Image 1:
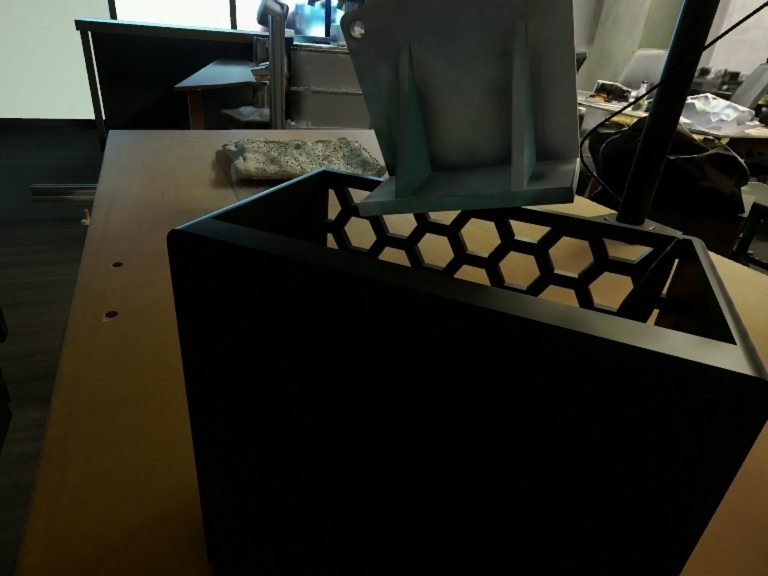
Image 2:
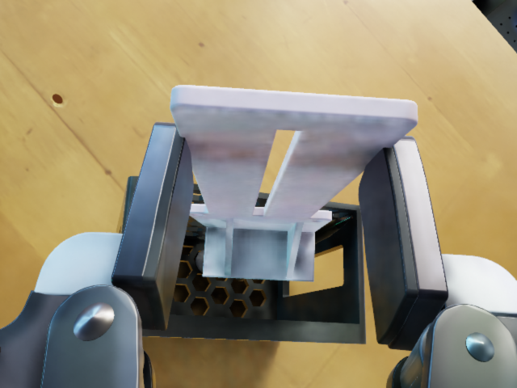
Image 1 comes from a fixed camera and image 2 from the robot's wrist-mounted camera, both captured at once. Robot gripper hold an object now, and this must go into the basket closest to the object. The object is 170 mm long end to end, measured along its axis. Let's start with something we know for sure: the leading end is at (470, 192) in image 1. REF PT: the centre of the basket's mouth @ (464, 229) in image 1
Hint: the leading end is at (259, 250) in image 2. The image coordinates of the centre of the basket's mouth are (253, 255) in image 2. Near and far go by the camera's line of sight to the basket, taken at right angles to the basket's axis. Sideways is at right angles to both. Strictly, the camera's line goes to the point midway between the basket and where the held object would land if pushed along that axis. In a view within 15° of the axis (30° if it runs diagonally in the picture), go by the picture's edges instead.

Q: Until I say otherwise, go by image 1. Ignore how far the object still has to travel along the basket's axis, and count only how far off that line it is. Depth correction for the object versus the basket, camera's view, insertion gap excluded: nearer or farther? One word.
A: nearer
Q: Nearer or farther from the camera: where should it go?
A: nearer
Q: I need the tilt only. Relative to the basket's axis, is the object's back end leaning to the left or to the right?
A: Left
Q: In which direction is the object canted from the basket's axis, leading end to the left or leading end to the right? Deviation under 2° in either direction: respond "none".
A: Right
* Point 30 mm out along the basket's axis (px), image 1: (482, 119)
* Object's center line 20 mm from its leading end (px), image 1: (461, 117)
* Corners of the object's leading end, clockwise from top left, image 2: (206, 219), (314, 225), (312, 281), (202, 276)
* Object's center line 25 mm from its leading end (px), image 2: (262, 246)
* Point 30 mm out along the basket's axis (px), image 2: (272, 245)
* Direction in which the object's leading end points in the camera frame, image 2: [-0.05, 0.20, 0.98]
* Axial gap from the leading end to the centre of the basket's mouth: 10.5 mm
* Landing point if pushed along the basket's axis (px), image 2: (253, 253)
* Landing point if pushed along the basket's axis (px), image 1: (464, 228)
